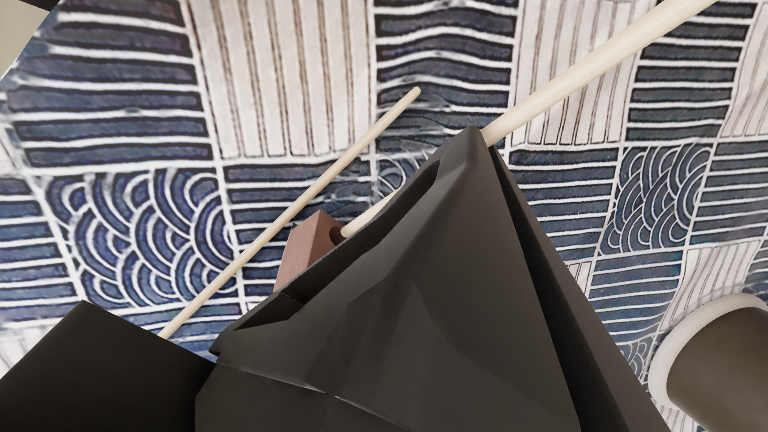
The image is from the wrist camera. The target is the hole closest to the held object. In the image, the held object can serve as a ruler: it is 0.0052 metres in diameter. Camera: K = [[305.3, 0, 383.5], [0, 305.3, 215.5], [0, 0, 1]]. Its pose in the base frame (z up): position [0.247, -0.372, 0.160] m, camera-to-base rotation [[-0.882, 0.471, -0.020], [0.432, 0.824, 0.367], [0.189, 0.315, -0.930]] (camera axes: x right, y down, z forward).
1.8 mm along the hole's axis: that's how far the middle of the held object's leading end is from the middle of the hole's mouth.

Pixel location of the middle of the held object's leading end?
(345, 232)
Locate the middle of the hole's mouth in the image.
(338, 237)
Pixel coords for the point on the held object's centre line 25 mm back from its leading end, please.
(374, 212)
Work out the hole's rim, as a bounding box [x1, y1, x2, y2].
[329, 226, 347, 248]
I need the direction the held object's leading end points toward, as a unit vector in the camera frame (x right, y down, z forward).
[-0.57, 0.36, 0.74]
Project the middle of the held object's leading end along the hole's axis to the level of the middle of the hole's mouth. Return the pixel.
(342, 234)
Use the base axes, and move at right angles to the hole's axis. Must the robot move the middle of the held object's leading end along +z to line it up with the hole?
yes
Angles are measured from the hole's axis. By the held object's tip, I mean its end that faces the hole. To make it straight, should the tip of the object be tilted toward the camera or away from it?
The tip should be tilted 16.4° toward the camera.
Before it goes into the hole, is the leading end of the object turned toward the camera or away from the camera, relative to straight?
away
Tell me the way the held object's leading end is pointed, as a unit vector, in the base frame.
[0.66, 0.32, -0.68]
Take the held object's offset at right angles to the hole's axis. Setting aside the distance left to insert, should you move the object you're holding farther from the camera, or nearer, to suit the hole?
Nearer
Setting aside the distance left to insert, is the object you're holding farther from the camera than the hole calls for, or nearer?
Farther
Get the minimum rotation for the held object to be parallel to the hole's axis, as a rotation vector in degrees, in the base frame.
[1, -15, -6]
